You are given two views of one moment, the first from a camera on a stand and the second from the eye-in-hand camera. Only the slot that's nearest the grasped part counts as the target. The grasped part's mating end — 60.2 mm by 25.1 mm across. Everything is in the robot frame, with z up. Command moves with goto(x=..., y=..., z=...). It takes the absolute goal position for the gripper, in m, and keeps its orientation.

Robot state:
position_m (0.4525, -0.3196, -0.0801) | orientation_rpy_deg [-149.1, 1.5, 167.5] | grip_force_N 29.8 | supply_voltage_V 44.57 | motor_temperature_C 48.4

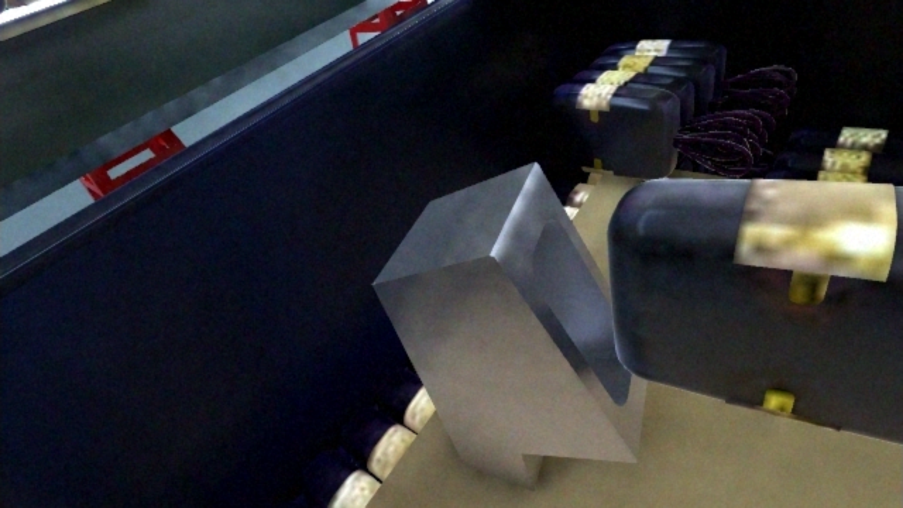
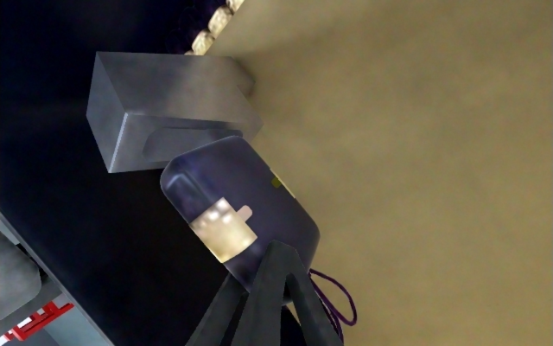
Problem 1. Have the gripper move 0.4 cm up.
goto(x=0.4525, y=-0.3196, z=-0.0761)
